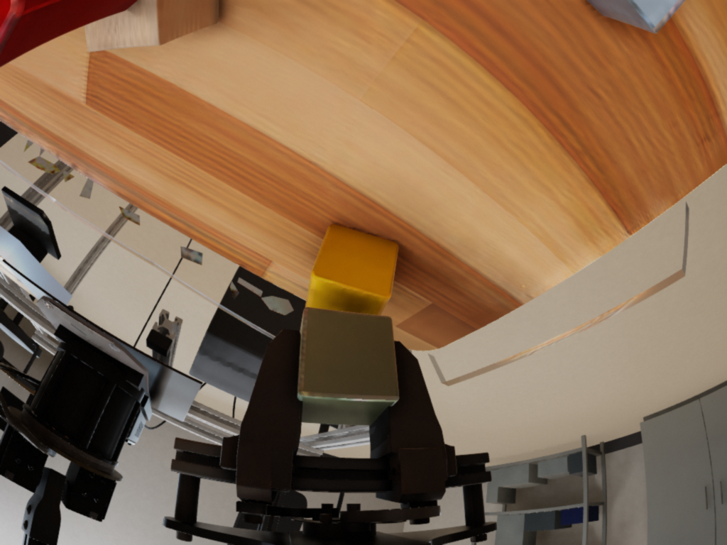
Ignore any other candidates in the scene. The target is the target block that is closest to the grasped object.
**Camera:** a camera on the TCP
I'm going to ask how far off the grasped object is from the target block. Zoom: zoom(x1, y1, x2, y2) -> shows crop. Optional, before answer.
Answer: zoom(240, 210, 440, 410)
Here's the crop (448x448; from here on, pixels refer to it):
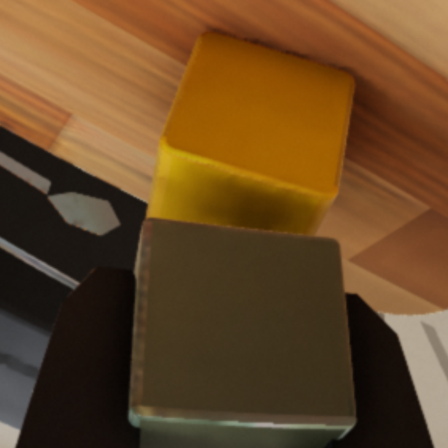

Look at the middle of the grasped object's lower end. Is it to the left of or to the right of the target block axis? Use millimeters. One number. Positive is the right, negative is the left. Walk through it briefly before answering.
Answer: Leading end at (225, 274), target block at (229, 225)
Gap along the axis ≈ 9.7 mm
Pushed straight on, it lands at (238, 225)
Its miss has a component of 8.7 px to the right
Scale that way ≈ 5.97 px/mm
Offset = 8.7 / 5.97 = 1.5 mm
So: 1.5

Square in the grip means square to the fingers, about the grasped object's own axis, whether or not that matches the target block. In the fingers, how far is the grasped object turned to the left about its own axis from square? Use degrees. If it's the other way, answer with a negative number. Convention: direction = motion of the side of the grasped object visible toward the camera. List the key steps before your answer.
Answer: Across its leading end, its midline runs from (134, 264) to (314, 281)
Square in the fingers, that would run from (133, 265) to (314, 280)
So it's rolled about 1° to the right
So: -1

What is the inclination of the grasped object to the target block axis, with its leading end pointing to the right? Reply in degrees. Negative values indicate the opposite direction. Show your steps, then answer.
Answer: Leading end at (225, 274)
20 mm back along its center line: (227, 390)
If it were straight, that would be at (197, 387)
The difference has a component of 29.3 px to the right
At about 6.83 px/mm, that's 29.3 / 6.83 = 4.3 mm
Its back end leans asin(4.3 / 20) = 12° that way, so its leading end points to the left
So: -12
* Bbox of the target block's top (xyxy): [141, 148, 334, 287]
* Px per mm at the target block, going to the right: 6.0
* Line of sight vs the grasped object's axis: 60 degrees
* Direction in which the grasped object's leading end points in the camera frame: [-0.04, -0.76, 0.65]
